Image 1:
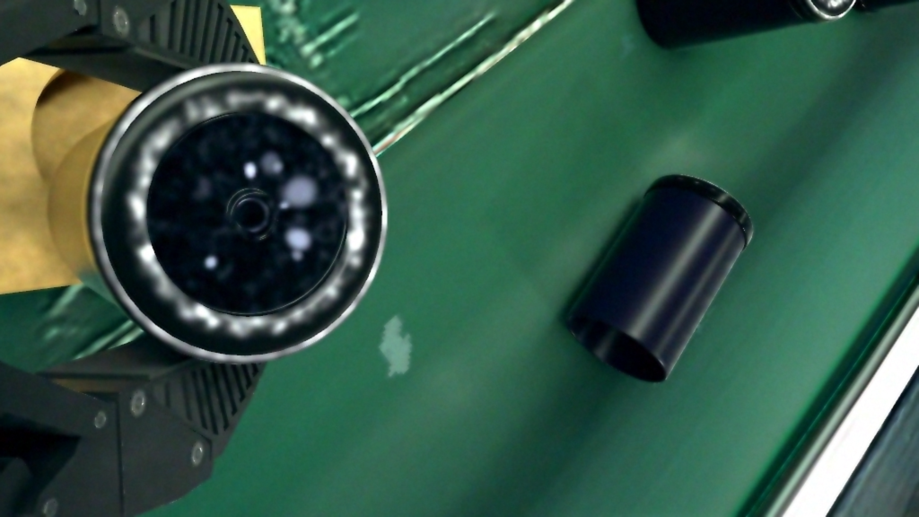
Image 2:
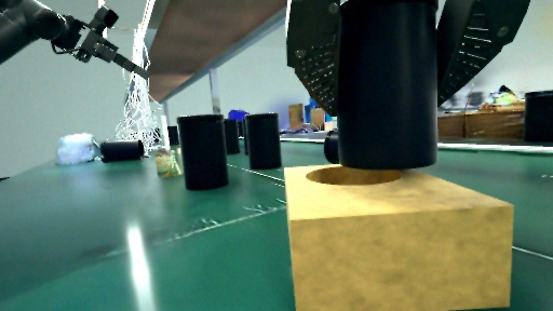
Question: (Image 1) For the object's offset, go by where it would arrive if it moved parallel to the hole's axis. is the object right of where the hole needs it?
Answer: yes

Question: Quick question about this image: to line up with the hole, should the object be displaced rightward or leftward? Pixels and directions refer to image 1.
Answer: It should be displaced leftward.

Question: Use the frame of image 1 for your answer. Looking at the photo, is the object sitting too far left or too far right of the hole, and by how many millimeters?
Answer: Too far right, 1.6 mm

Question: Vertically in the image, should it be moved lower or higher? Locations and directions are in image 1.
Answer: Higher
